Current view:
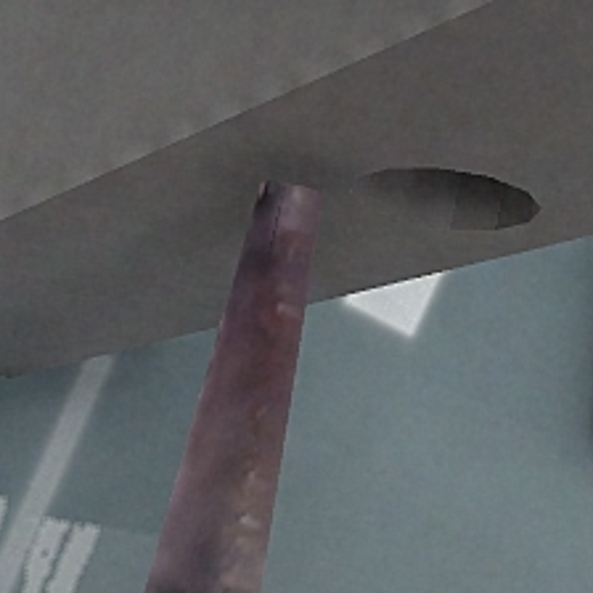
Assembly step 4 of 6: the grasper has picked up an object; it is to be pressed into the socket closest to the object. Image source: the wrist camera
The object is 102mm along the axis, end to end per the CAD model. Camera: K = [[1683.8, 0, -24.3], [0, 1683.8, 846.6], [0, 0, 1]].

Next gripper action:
Swing the object's back end 2° to the right and 8° toward the viewer, pivoting on its leading end. Shift the object 9.0 mm to the right and 2.6 mm away from the viewer. Then guide it straight in.
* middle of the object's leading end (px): (291, 189)
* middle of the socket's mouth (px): (444, 200)
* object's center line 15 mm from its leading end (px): (235, 442)
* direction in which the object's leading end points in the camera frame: [0.19, -0.96, -0.22]
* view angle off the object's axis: 80°
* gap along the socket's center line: 1.3 mm
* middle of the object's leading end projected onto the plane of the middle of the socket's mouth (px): (296, 166)
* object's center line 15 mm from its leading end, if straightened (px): (244, 440)
